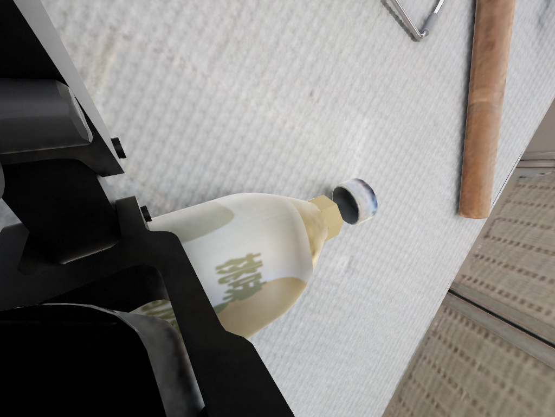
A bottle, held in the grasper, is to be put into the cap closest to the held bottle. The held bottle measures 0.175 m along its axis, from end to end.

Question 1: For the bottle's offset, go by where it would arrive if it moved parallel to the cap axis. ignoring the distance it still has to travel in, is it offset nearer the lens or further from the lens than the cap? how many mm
nearer the lens, 15.8 mm
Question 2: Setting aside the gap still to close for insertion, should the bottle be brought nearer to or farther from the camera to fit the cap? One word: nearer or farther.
farther
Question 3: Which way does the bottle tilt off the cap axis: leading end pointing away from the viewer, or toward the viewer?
away
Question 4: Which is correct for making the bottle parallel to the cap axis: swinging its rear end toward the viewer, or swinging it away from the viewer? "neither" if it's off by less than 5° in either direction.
away
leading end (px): (325, 215)
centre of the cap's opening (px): (344, 205)
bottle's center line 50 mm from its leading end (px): (263, 244)
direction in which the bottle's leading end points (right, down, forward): [0.83, -0.31, 0.45]
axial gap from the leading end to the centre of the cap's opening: 0.0257 m
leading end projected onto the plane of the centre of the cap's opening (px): (356, 202)
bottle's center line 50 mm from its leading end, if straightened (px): (258, 244)
